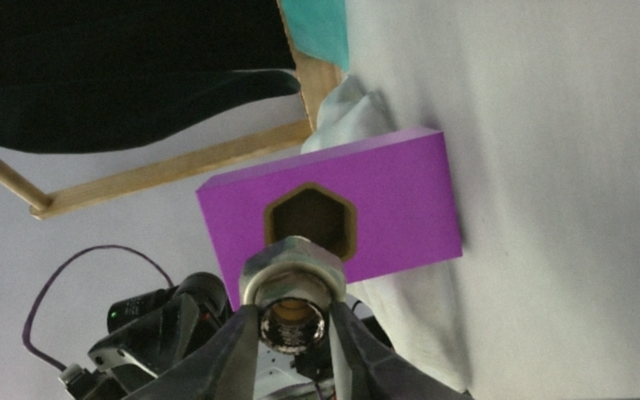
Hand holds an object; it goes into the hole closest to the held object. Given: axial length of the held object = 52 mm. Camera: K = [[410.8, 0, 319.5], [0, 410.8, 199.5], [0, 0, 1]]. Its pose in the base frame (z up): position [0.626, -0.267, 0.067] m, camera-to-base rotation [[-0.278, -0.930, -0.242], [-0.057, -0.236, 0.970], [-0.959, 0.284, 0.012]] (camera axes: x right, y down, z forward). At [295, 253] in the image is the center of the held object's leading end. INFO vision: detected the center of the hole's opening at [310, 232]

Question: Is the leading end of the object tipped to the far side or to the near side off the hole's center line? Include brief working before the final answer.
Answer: If it were straight, the object would be seen about 21° from end-on
It's seen about 29° from end-on
Its back end leans 29 - 21 = 8° to the far side, so its leading end points to the near side
So: Near side
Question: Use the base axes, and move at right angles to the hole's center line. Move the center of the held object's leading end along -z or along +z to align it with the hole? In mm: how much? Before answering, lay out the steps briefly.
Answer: Move right ≈ 8.3 mm, along [-0.24, 0.00, -0.97]
Move to the far side ≈ -1.1 mm, along [-0.97, 0.00, 0.24]
z: 8.3 × -0.97 + -1.1 × 0.24 = -8.3 mm
So: 8.3 mm -z
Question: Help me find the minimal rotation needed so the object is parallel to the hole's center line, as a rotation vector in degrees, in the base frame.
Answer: [3, 0, 7]
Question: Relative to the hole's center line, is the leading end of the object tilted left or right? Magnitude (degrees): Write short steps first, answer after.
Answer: Leading end at [295, 253]
50 mm back along its center line: [292, 323]
If it were straight, that would be at [294, 306]
The difference has a component of 3.2 px left
At about 2.91 px/mm, that's 3.2 / 2.91 = 1.1 mm
Its back end leans asin(1.1 / 50) = 1° that way, so its leading end points right
So: 1 degree right
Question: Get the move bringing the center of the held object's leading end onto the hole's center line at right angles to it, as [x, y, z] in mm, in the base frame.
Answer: [-0.8, 0.0, -8.3]
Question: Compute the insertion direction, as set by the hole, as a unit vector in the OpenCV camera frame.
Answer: [-0.06, -0.24, 0.97]
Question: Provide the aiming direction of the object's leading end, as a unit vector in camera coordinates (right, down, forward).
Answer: [-0.04, -0.36, 0.93]
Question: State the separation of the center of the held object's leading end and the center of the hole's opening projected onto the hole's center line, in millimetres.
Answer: 27.2
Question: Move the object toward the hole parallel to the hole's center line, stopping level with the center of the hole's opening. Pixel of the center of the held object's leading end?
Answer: [295, 235]
